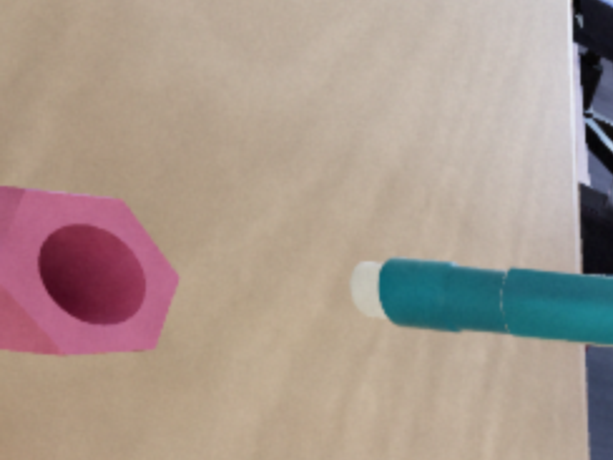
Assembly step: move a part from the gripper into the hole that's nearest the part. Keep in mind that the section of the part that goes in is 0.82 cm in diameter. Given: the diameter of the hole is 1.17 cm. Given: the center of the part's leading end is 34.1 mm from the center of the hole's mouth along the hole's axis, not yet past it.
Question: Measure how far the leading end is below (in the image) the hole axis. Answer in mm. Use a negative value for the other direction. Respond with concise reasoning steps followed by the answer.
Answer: Leading end at (364, 289), hole at (95, 275)
Gap along the axis ≈ 34.1 mm
Pushed straight in, it lands at (90, 262)
Its miss has a component of 13.5 px up in the image
Scale that way ≈ 8.8 px/mm
Offset = 13.5 / 8.8 = 1.5 mm
Answer: -1.5

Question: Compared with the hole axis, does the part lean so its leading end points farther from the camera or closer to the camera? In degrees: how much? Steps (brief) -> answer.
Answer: If it were straight, the part would be seen about 51° from end-on
It's seen about 59° from end-on
Its back end leans 59 - 51 = 8° farther from the camera, so its leading end points closer to the camera
Answer: closer, 8°

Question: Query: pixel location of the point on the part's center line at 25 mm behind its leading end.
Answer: (583, 310)

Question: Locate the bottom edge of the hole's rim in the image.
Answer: (102, 325)

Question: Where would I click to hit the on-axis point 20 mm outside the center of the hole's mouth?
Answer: (254, 291)

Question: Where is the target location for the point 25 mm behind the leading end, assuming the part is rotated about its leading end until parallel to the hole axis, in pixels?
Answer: (569, 309)
